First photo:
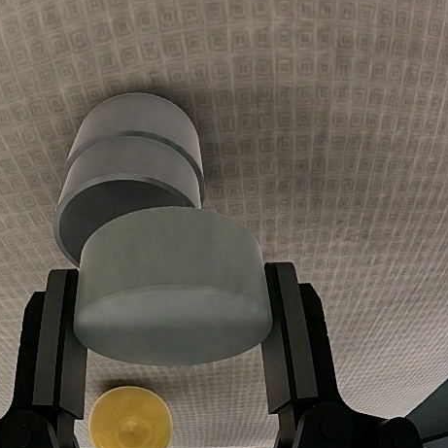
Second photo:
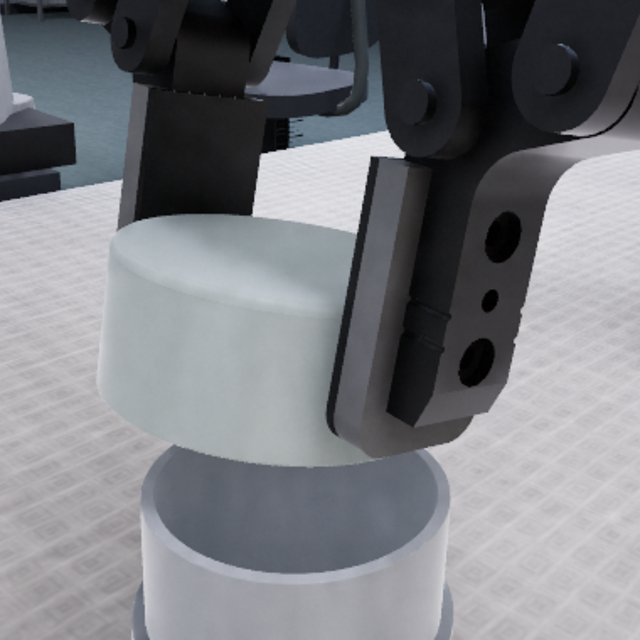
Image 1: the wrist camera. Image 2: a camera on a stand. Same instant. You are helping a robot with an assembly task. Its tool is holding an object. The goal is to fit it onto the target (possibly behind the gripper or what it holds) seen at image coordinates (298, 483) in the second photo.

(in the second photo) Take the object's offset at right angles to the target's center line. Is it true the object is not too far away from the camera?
No

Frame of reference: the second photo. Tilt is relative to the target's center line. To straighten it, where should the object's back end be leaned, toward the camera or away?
It should be leaned toward the camera.

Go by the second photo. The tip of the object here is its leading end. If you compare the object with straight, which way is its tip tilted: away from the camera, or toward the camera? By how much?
Toward the camera, 6 degrees

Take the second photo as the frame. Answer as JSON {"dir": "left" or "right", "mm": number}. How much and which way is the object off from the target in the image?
{"dir": "left", "mm": 4.5}

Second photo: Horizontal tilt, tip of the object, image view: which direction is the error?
Left

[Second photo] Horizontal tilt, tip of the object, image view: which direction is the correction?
Right
